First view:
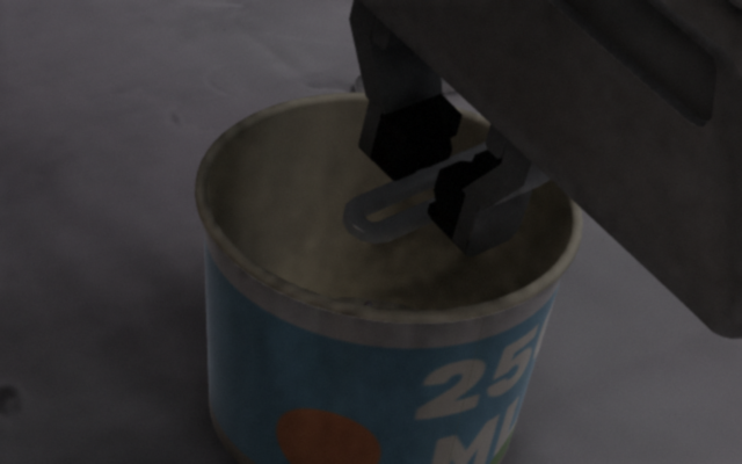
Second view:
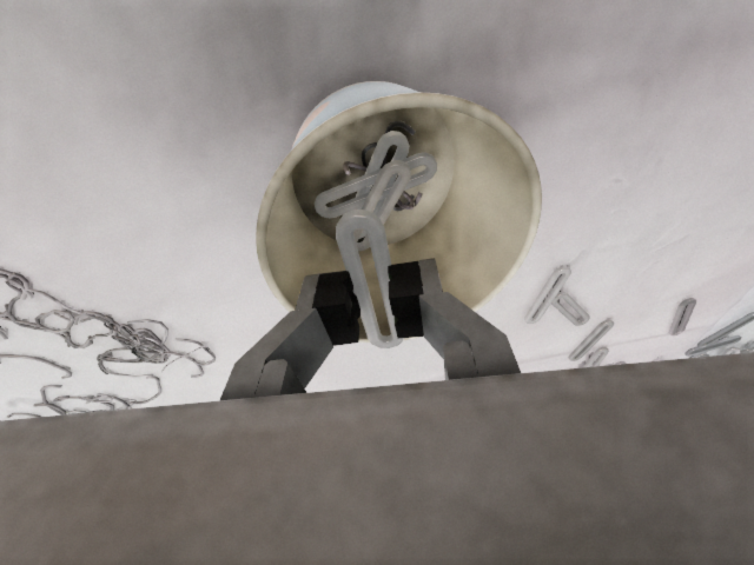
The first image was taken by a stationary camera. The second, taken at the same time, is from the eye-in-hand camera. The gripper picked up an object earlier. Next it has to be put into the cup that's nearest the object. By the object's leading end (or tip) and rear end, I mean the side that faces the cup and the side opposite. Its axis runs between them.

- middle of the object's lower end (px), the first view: [443, 192]
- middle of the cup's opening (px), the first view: [390, 194]
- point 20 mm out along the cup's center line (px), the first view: [399, 125]
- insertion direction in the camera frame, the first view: [-0.11, 0.81, 0.58]
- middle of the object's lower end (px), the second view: [375, 287]
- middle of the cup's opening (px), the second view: [405, 255]
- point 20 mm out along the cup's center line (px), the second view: [420, 296]
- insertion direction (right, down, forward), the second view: [-0.16, -0.65, 0.74]
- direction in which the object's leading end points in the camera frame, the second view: [0.01, -0.66, 0.75]
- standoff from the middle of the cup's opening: 5.9 mm
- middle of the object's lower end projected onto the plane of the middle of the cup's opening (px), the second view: [372, 276]
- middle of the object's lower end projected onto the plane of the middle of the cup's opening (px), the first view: [440, 212]
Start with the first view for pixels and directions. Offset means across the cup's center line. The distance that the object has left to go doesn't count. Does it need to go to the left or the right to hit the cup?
left
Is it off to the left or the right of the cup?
right
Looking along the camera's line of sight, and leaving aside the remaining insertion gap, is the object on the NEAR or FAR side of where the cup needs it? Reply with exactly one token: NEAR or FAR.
NEAR
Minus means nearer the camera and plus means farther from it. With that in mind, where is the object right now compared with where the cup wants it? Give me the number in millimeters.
-4.8 mm
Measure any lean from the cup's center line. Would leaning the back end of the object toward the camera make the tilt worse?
Yes
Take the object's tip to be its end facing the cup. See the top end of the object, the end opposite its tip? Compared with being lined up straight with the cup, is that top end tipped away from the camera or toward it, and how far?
Toward the camera, 8 degrees.
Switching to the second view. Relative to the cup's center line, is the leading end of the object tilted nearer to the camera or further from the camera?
further
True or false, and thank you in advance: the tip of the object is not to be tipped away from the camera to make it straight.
True
